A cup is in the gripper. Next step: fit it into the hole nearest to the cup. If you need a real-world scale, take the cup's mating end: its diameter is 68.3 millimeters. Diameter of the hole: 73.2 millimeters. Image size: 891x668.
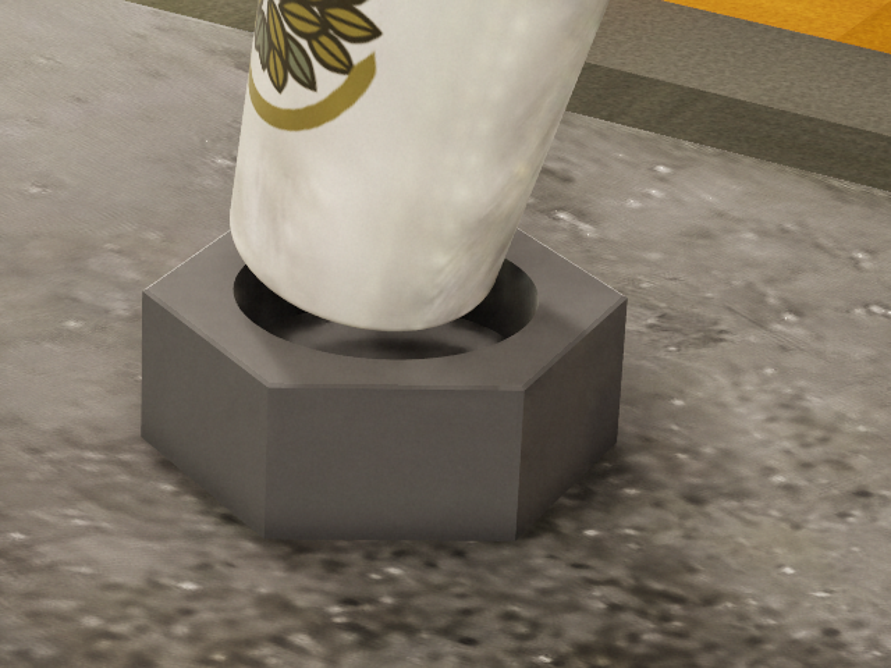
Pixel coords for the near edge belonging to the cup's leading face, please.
[353, 331]
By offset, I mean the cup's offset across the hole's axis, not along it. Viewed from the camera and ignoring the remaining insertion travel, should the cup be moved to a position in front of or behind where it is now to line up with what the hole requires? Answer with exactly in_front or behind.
in_front
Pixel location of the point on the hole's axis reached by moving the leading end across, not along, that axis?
[387, 251]
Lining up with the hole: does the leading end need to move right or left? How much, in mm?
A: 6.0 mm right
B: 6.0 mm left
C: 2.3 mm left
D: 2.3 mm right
A
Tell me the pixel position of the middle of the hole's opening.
[386, 292]
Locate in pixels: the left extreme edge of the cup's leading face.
[229, 222]
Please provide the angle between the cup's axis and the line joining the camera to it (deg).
52 degrees
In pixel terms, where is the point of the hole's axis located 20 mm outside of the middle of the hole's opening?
[389, 215]
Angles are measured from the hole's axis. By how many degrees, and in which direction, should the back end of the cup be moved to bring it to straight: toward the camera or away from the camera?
14°, away from the camera
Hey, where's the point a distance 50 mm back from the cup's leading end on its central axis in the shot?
[406, 80]
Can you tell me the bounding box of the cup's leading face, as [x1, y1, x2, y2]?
[229, 161, 494, 335]
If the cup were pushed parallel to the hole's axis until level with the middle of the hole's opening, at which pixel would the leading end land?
[361, 286]
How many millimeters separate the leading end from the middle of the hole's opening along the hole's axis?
10.6 mm
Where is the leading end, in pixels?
[362, 246]
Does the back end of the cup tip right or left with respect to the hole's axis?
Right
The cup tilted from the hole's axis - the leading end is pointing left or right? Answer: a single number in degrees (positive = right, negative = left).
-10
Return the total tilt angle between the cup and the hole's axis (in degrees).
17 degrees
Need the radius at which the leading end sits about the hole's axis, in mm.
6.6 mm
